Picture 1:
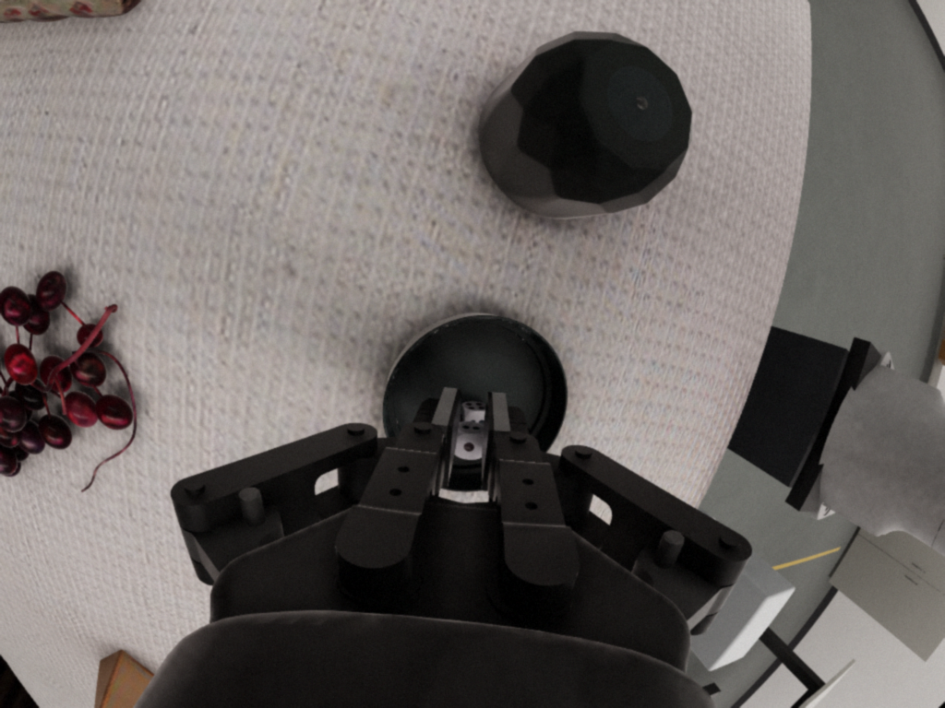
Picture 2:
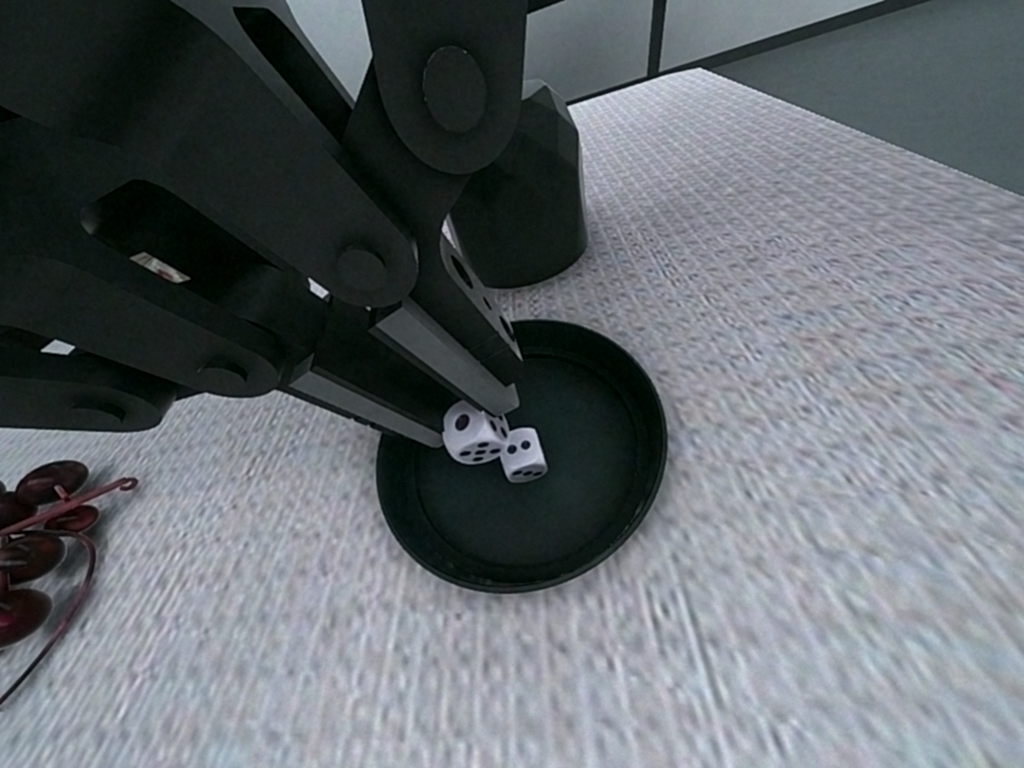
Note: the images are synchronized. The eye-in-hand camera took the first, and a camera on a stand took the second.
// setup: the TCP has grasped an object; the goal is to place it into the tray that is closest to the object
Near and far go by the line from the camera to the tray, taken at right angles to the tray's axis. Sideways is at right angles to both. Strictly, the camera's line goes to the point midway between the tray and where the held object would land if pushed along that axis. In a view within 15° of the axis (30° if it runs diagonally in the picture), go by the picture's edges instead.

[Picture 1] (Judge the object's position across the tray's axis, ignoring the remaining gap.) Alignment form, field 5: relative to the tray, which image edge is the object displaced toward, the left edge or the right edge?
Left edge
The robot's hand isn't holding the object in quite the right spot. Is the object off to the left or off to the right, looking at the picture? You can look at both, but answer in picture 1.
It's off to the left.
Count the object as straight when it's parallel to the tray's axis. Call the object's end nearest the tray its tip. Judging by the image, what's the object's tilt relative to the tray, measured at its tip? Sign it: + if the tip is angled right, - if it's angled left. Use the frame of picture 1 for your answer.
15°
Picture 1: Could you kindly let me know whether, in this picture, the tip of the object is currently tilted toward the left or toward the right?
The tip is tilted toward the right.
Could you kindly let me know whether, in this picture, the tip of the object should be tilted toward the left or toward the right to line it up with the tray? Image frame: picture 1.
The tip should be tilted toward the left.
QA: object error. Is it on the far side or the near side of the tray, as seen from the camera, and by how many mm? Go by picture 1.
Far side, 3.7 mm
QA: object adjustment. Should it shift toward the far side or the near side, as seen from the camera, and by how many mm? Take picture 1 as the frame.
Near side, 3.7 mm
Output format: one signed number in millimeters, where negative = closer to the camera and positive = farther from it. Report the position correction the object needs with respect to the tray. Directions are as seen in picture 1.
-3.7
